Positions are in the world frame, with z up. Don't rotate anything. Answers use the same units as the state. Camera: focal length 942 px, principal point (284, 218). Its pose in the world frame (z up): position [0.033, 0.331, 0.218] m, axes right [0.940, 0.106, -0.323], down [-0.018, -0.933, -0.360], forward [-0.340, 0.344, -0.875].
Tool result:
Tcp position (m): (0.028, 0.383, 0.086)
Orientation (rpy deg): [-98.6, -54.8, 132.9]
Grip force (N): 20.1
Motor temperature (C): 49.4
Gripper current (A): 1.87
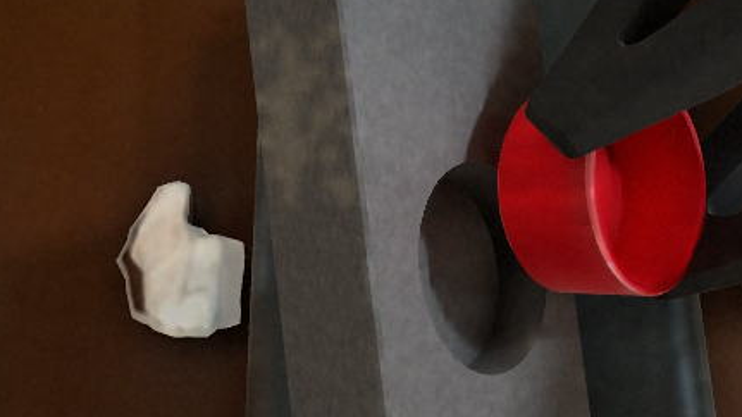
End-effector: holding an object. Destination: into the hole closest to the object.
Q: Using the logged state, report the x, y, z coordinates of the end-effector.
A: (0.028, 0.383, 0.086)
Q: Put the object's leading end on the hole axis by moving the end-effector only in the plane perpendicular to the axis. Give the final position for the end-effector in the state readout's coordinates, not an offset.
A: (0.024, 0.370, 0.092)
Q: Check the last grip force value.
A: 20.1 N
